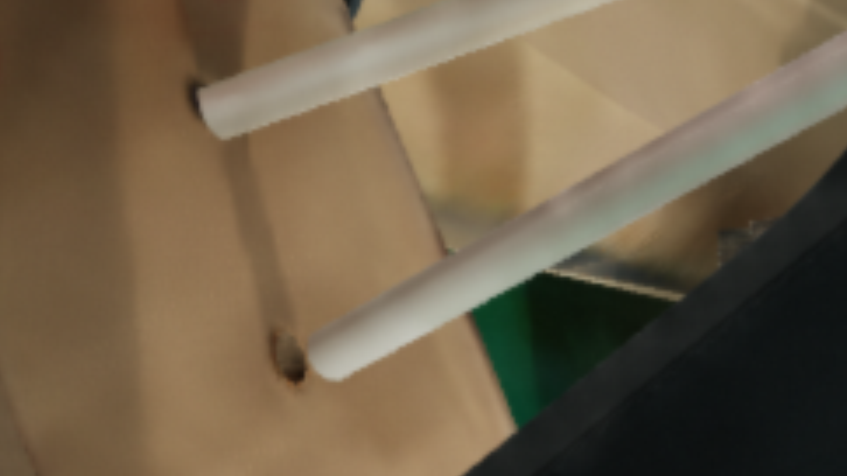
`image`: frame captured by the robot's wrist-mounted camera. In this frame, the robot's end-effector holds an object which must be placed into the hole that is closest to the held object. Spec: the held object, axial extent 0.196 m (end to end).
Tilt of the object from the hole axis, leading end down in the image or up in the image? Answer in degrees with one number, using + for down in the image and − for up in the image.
7

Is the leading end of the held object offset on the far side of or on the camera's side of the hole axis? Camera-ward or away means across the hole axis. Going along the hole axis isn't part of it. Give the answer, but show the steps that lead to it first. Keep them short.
Leading end at (325, 356), hole at (290, 358)
Gap along the axis ≈ 4.3 mm
Pushed straight in, it lands at (282, 370)
Its miss has a component of 11.9 px towards the camera
Scale that way ≈ 6.27 px/mm
Offset = 11.9 / 6.27 = 1.9 mm
Final answer: Camera's side

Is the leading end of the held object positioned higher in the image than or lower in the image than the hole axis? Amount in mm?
0.8 mm lower

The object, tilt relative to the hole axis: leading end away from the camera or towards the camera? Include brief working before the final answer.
If it were straight, the object would be seen about 60° from end-on
It's seen about 40° from end-on
Its back end leans 60 - 40 = 20° towards the camera, so its leading end points away from the camera
Final answer: Away

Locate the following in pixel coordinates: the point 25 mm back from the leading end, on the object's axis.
(510, 253)

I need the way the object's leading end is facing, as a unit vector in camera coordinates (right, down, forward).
[-0.72, 0.40, 0.56]

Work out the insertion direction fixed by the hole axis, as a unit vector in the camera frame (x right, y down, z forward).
[-0.91, 0.32, 0.24]
